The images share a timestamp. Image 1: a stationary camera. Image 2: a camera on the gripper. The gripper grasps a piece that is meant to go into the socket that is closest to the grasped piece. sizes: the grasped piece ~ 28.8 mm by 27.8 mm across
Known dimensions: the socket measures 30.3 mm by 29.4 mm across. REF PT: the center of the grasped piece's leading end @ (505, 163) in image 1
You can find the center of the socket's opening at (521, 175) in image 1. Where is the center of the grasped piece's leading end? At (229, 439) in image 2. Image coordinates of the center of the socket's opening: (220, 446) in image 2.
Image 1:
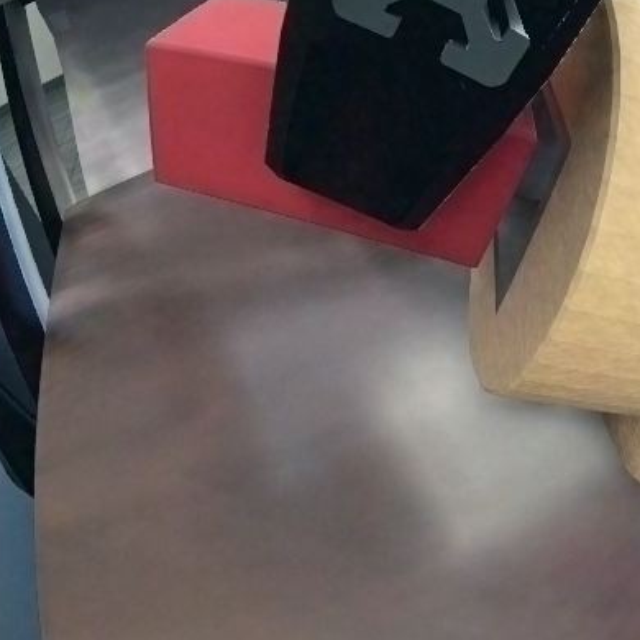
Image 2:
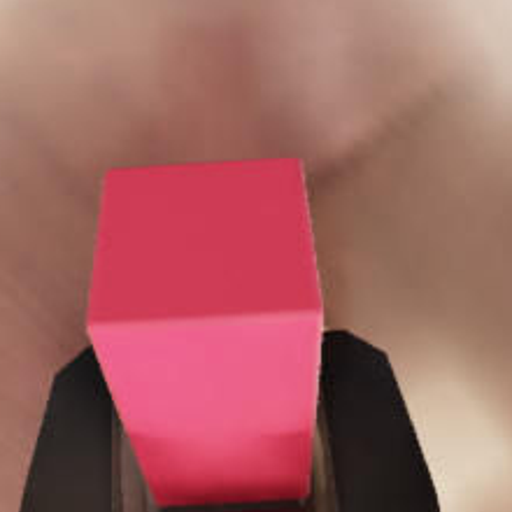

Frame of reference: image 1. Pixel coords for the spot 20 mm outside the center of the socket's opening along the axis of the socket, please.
(409, 151)
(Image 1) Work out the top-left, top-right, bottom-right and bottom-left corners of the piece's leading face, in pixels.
(526, 66), (544, 141), (477, 272), (479, 178)
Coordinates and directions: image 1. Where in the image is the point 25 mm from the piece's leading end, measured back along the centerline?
(369, 123)
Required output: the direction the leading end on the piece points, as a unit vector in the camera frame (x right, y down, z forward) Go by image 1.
[0.96, 0.27, 0.02]
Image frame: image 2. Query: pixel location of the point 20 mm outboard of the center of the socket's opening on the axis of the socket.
(209, 390)
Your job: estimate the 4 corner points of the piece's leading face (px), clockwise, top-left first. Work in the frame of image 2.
(156, 383), (296, 374), (309, 500), (156, 509)
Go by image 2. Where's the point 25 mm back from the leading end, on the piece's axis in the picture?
(219, 374)
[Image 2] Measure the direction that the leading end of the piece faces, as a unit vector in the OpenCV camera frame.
[0.00, 0.67, 0.75]
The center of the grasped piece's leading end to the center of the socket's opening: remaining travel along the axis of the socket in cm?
0.3 cm
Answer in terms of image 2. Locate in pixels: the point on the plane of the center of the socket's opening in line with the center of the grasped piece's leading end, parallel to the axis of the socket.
(230, 447)
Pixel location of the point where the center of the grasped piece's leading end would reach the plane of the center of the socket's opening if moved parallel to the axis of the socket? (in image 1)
(520, 167)
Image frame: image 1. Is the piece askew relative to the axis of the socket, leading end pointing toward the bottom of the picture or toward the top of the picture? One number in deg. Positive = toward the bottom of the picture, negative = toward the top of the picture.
+5
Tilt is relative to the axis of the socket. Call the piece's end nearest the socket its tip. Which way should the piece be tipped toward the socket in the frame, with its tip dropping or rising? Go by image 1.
rising
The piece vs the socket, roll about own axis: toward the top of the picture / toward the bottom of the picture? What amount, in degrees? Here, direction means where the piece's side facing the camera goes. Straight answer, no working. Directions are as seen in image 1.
1° down
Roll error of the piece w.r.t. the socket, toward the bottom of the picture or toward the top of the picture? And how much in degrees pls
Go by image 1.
1° down
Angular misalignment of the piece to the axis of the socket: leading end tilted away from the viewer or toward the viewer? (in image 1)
Away
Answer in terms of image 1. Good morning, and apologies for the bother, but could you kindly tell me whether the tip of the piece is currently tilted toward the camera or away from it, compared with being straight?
Away
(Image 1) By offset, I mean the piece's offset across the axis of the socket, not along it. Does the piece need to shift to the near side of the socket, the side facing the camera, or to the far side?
near
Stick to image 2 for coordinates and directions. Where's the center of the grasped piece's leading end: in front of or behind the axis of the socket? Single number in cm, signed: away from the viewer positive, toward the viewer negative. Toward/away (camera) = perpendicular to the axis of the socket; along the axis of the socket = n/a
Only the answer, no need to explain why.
-0.1
